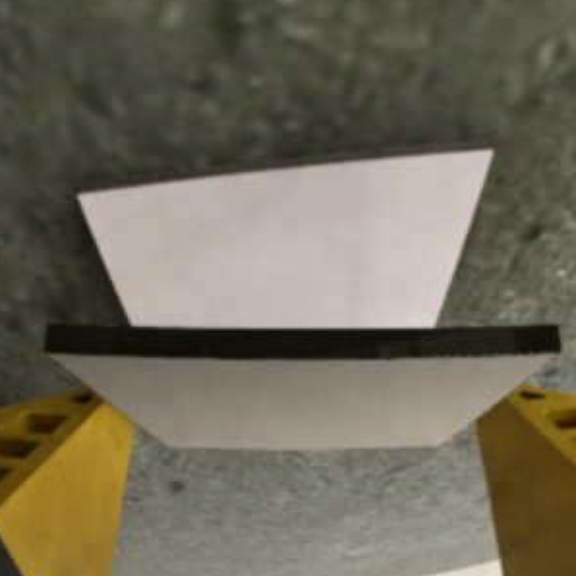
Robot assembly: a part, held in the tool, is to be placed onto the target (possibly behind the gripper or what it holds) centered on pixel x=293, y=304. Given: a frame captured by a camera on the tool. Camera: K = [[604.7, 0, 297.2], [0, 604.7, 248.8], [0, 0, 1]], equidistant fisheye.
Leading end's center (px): [305, 397]
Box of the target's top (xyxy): [74, 149, 496, 400]
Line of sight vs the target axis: 58°
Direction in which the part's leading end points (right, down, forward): [0.00, -0.89, 0.46]
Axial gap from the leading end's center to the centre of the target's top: 24.6 mm
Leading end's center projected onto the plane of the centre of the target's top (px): [289, 304]

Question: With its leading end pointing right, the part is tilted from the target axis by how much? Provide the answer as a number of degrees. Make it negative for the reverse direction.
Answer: 9

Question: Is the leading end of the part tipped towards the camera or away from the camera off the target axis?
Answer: Towards

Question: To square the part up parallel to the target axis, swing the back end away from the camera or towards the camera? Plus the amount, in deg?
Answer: 10° towards

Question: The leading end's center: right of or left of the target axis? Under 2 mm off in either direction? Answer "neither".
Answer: neither

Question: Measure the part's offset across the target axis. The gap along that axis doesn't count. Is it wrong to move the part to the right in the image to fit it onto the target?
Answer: No

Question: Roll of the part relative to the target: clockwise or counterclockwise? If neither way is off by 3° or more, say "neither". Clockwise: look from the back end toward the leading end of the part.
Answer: neither

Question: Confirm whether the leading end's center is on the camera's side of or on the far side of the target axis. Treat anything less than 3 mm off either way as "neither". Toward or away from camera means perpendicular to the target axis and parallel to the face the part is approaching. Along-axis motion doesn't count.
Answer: neither
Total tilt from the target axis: 13°
